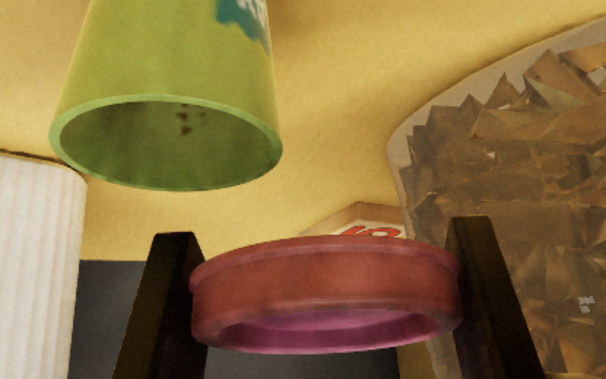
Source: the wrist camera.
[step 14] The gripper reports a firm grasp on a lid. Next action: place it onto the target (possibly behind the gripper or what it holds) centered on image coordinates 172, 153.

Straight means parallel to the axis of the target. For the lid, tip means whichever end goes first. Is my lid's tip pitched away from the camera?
Yes.
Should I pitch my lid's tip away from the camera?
No.
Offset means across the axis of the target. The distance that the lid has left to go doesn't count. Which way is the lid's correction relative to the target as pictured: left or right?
Left
